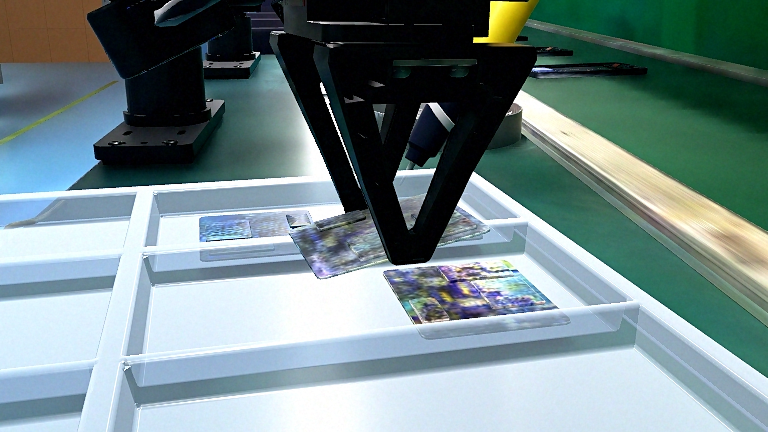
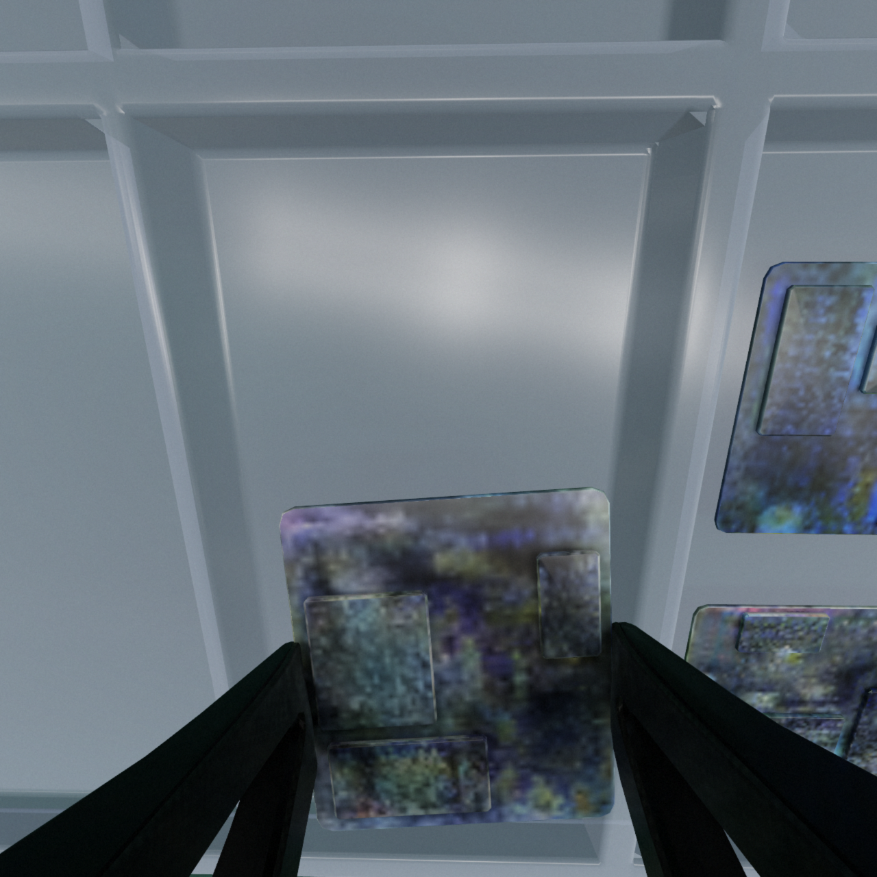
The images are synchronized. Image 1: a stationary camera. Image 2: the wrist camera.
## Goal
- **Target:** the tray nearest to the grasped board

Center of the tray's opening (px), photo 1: (368, 274)
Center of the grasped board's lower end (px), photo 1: (383, 232)
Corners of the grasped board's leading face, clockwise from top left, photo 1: (287, 232), (435, 193), (493, 231), (318, 281)
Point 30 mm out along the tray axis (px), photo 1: (368, 199)
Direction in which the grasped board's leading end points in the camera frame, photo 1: [0.17, 0.93, 0.33]
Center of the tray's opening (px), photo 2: (424, 585)
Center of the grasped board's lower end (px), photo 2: (454, 667)
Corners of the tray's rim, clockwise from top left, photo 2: (121, 109), (719, 102), (602, 864), (259, 857)
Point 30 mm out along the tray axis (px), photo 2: (414, 705)
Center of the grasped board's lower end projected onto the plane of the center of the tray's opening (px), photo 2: (453, 615)
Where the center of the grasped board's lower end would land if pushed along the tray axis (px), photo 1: (383, 266)
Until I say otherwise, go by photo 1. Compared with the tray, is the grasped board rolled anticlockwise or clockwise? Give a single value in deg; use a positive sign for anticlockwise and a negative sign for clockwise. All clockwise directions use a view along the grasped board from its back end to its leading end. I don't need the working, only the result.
4
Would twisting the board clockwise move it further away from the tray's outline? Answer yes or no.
No
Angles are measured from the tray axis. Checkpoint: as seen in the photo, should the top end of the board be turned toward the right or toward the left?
right
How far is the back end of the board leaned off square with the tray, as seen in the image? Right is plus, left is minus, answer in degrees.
-10°
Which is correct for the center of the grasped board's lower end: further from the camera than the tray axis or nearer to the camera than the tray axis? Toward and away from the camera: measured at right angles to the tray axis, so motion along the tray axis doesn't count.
Further
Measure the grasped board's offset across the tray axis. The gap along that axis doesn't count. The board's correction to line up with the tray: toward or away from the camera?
Toward
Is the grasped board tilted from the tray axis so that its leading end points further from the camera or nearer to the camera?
Further
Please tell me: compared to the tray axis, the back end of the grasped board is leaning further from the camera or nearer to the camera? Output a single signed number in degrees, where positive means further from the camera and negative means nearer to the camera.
-2
